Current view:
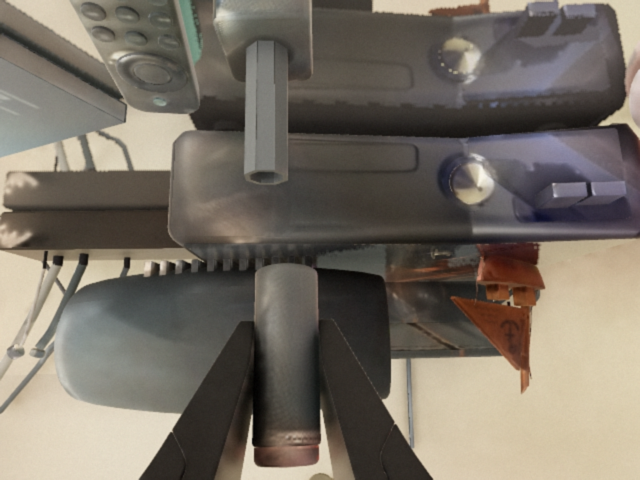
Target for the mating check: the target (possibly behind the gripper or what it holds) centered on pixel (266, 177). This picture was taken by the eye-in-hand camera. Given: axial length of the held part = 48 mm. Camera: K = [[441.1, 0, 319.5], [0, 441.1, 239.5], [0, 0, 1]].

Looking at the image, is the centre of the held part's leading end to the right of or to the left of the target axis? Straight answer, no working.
right
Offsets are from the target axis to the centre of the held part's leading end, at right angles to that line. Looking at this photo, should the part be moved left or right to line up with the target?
It should be moved left.
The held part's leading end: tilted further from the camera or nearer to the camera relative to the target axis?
further
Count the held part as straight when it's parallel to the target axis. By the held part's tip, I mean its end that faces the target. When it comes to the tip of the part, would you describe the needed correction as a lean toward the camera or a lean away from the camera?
Toward
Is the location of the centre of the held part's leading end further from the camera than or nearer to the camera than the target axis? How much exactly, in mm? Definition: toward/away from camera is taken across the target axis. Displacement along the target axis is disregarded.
further, 2.5 mm
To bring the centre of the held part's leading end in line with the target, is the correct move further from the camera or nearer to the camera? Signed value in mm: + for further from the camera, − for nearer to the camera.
-2.5
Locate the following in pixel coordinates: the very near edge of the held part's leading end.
[287, 263]
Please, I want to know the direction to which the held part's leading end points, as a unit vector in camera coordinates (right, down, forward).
[-0.03, -0.91, 0.42]
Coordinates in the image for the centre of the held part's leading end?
[286, 274]
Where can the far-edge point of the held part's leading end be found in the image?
[285, 284]
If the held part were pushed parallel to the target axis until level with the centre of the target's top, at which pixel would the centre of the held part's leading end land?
[286, 180]
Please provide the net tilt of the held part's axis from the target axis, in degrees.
12.7°
